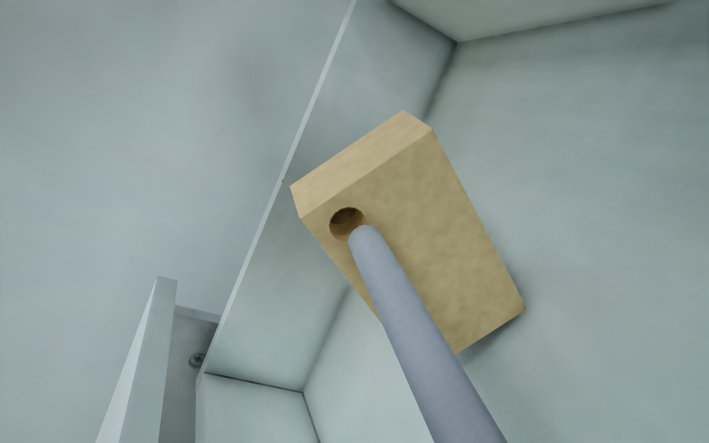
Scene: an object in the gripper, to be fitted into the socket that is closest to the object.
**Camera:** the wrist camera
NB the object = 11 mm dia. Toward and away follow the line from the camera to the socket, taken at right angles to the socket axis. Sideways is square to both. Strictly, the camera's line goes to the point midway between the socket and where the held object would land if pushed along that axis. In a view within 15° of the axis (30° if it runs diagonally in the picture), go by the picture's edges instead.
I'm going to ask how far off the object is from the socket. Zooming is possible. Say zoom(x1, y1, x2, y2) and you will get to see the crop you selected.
zoom(310, 180, 420, 290)
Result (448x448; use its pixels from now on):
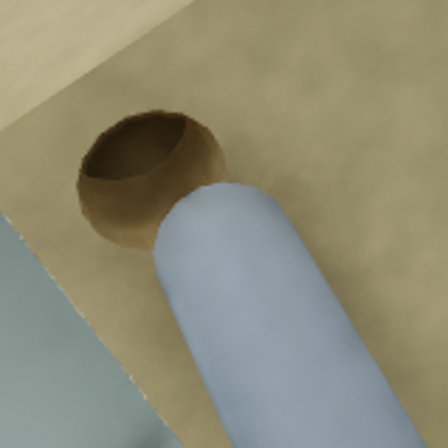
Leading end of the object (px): [217, 236]
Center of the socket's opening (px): [152, 181]
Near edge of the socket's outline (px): [119, 120]
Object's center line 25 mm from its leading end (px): [303, 401]
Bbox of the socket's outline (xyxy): [76, 110, 227, 250]
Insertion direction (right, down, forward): [-0.23, -0.42, 0.88]
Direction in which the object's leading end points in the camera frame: [-0.21, -0.41, 0.89]
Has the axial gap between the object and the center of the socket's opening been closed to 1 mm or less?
No
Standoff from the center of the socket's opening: 6.3 mm
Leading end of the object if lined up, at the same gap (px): [170, 215]
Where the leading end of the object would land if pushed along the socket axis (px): [198, 202]
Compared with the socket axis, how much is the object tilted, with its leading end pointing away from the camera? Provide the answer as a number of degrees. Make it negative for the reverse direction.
0.7
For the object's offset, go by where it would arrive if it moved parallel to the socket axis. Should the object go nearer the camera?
Yes
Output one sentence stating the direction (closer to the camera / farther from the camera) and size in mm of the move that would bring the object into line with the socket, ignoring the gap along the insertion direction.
Move it 3.7 mm closer to the camera.
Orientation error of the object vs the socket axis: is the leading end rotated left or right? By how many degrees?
Right, 0.7 degrees
